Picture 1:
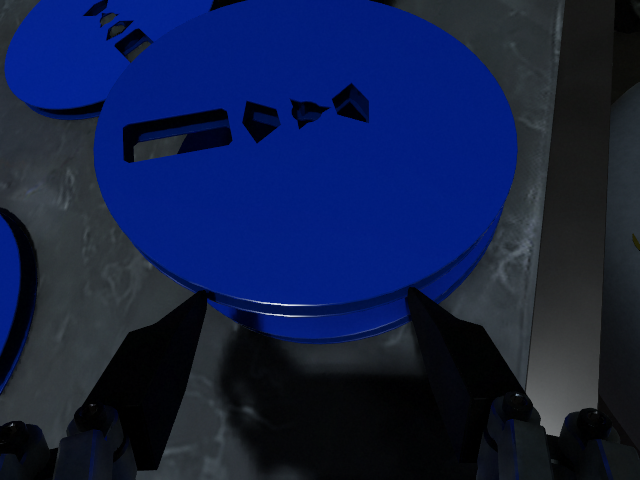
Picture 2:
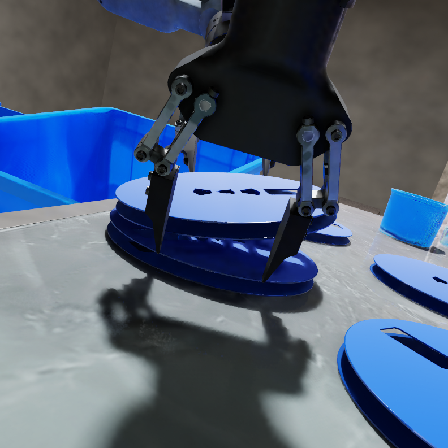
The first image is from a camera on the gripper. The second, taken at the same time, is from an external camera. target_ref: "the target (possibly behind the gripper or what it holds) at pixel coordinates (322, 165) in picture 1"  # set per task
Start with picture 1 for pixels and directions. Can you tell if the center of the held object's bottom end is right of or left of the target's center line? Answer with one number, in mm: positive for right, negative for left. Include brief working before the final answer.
Bottom at (307, 130), target at (322, 165)
Gap along the axis ≈ 27.7 mm
Pushed straight on, it lands at (320, 166)
Its miss has a component of 1.7 px left
Scale that way ≈ 1.95 px/mm
Offset = 1.7 / 1.95 = 0.9 mm
Answer: -0.9
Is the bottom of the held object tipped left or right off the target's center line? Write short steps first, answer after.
Bottom at (307, 130)
10 mm back along its center line: (306, 114)
If it were straight, that would be at (301, 116)
The difference has a component of 5.4 px right
At about 2.3 px/mm, that's 5.4 / 2.3 = 2.3 mm
Its back end leans asin(2.3 / 10) = 13° that way, so its bottom points left
Answer: left
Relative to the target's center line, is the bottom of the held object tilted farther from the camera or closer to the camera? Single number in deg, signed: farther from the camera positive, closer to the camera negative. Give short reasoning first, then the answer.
Bottom at (307, 130)
10 mm back along its center line: (306, 114)
If it were straight, that would be at (301, 116)
The difference has a component of 0.1 px farther from the camera
At about 1.71 px/mm, that's 0.1 / 1.71 = 0.1 mm
Its back end leans asin(0.1 / 10) = 1° that way, so its bottom points closer to the camera
Answer: -1
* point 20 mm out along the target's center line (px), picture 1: (313, 140)
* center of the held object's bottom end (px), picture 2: (225, 205)
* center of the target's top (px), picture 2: (215, 237)
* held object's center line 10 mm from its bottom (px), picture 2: (226, 193)
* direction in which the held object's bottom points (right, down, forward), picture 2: [-0.04, 0.92, 0.38]
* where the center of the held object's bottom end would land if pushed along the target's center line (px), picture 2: (216, 237)
